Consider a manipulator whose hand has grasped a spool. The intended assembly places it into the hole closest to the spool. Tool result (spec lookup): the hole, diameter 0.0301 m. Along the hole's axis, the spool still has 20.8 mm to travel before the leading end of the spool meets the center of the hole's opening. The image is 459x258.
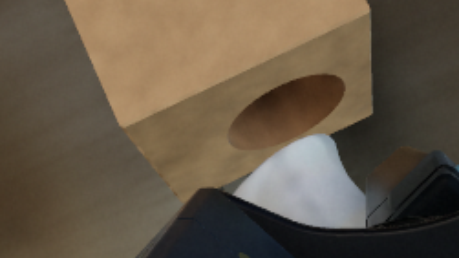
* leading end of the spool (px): [276, 184]
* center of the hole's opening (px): [287, 114]
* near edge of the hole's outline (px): [275, 87]
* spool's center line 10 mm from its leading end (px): [307, 220]
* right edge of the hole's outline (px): [344, 84]
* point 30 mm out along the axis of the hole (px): [343, 225]
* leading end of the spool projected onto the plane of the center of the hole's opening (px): [235, 101]
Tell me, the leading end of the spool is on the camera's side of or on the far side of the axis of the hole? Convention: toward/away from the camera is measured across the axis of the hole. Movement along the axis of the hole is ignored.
camera's side
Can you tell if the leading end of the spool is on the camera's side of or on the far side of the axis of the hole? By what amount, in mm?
17.8 mm to the camera's side
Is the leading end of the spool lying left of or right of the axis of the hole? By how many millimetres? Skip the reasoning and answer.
9.0 mm left
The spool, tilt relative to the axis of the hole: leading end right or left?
left
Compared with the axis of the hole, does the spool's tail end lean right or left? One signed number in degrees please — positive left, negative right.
-14
